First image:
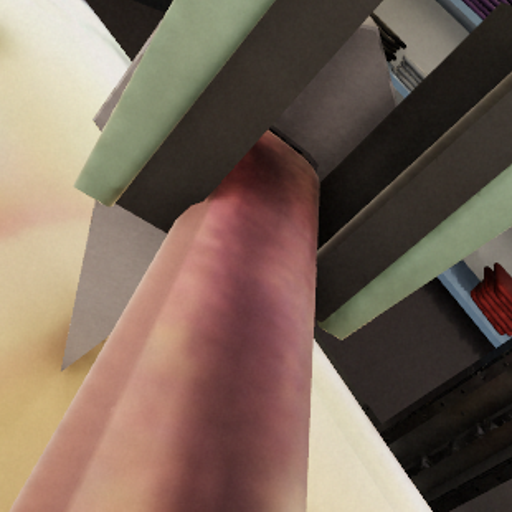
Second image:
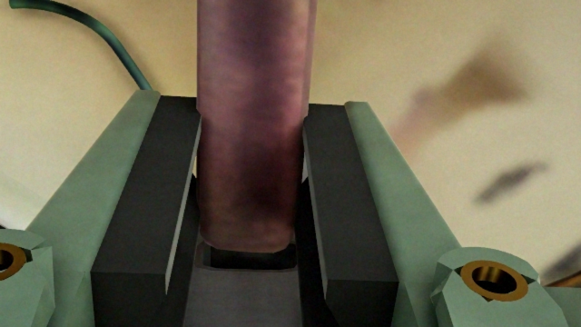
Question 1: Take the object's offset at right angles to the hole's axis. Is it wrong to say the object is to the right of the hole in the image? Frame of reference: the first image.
No
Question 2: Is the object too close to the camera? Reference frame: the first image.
Yes.
